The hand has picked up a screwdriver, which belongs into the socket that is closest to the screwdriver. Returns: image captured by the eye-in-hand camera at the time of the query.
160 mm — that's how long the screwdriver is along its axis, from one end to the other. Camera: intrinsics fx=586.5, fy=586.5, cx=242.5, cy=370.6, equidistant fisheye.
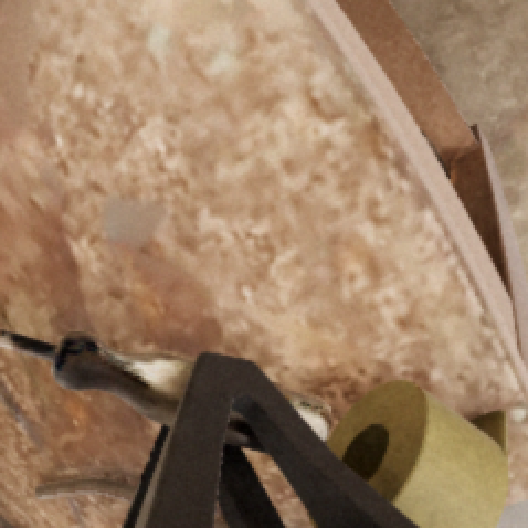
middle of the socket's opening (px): (362,456)
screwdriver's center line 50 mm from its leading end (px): (134,378)
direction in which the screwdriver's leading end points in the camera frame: [0.93, 0.28, 0.25]
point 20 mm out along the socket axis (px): (301,420)
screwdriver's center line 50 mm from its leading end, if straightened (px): (155,331)
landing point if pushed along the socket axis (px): (355,452)
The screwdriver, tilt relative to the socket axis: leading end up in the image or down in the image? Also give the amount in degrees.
up, 14 degrees
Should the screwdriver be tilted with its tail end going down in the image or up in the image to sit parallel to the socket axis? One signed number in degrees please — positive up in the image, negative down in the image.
14
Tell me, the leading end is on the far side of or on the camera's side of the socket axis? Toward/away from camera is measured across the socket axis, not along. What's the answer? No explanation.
far side
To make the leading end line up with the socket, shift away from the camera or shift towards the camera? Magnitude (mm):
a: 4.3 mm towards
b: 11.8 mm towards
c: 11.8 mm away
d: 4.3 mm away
a
